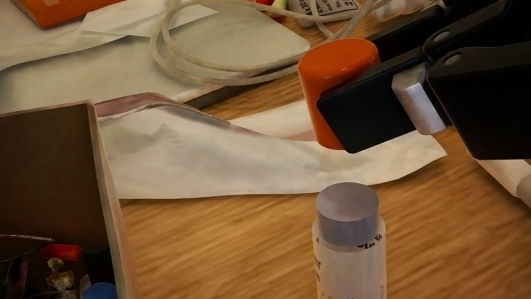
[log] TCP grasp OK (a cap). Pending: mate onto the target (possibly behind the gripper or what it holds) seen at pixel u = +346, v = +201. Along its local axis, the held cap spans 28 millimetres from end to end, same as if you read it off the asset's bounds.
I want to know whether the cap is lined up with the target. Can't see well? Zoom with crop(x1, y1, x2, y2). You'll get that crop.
crop(230, 50, 470, 290)
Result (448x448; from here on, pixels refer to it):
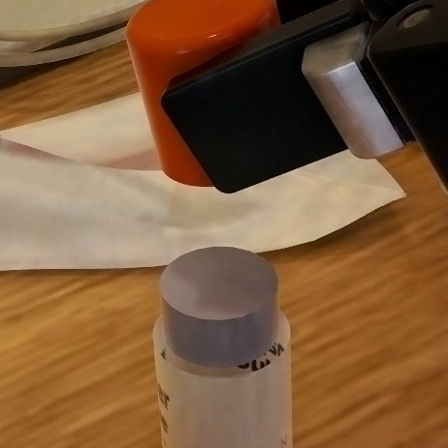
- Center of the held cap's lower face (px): [232, 148]
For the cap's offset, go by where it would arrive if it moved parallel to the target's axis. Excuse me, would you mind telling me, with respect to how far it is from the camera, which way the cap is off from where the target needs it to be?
Too far from the camera
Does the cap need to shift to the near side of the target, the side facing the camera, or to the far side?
near
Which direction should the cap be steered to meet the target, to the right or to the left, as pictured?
It should be steered to the left.
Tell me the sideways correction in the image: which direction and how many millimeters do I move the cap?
Left, 4 mm
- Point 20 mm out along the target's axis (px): [213, 190]
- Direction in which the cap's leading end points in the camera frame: [0.26, 0.84, 0.48]
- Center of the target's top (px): [218, 281]
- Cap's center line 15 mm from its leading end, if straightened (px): [229, 75]
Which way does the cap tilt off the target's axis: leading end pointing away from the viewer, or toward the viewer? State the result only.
Toward
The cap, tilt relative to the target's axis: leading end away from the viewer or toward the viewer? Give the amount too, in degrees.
4° toward
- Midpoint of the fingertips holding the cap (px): [214, 91]
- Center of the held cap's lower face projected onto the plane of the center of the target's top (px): [236, 238]
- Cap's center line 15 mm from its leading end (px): [214, 74]
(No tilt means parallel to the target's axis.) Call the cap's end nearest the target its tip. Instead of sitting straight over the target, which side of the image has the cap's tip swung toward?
Right
